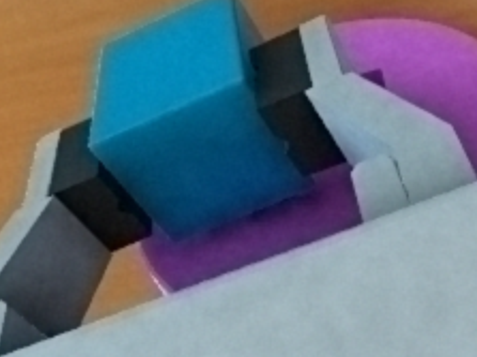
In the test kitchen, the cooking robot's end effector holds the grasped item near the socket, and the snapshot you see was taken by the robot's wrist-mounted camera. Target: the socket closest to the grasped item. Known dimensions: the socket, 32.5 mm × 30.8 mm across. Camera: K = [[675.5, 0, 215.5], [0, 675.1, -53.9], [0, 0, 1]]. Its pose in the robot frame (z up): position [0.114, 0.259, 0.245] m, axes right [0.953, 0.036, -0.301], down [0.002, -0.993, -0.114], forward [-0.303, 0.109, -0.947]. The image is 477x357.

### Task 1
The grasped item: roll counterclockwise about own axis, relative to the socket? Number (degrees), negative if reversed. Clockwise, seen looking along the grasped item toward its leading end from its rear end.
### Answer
5.9
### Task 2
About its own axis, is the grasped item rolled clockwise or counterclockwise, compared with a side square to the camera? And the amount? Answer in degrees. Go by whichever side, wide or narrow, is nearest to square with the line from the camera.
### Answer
21.9 degrees clockwise
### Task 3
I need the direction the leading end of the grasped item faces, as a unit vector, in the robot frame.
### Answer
[0.30, -0.69, -0.66]
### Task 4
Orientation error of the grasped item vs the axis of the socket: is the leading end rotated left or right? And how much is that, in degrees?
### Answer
5.5 degrees right
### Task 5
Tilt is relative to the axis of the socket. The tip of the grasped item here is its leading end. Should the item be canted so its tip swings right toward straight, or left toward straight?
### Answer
Left
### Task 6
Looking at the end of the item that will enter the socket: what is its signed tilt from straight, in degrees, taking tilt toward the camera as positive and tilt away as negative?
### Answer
-7.0°
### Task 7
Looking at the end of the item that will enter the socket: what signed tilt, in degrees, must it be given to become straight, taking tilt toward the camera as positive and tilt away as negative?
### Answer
7.0°
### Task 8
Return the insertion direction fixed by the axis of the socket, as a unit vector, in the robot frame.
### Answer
[0.28, -0.79, -0.55]
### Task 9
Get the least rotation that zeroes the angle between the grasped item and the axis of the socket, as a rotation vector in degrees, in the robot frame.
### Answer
[-8, -1, -3]
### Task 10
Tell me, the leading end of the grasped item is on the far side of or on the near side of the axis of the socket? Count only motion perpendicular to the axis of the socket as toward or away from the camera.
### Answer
near side
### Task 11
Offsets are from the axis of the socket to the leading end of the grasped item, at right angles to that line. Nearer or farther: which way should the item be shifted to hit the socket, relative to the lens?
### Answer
Farther
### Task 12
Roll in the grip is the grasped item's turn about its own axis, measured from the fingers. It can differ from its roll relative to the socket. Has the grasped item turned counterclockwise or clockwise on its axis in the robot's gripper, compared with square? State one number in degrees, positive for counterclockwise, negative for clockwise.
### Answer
1.1
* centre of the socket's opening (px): (313, 135)
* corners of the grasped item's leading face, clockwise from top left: (172, 136), (292, 84), (318, 188), (173, 246)
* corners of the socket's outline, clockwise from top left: (243, 109), (381, 67), (404, 169), (234, 213)
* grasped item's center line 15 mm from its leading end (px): (200, 109)
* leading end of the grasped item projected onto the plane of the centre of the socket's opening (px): (247, 178)
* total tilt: 8.9 degrees
